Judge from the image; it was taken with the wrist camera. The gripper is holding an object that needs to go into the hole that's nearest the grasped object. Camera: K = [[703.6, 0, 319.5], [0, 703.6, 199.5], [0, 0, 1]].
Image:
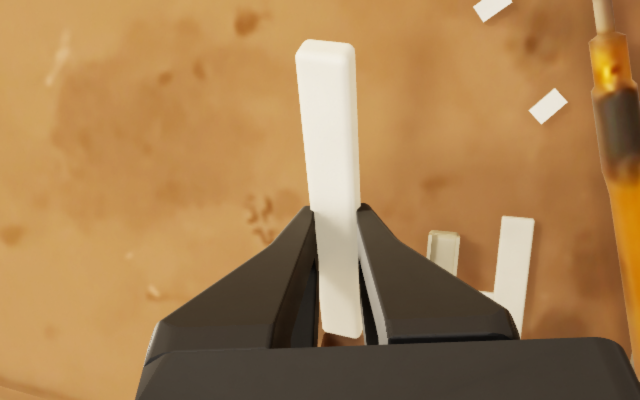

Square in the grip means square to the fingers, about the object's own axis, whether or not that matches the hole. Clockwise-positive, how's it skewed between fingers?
+18°
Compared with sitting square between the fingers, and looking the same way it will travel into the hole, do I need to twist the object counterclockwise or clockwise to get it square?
counterclockwise
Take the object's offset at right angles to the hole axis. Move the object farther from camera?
Yes
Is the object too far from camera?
No
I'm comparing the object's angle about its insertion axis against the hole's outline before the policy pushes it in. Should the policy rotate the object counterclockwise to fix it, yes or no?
Yes.
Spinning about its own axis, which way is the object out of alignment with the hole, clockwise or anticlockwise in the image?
It's out clockwise.
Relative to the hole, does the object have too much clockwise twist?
Yes.
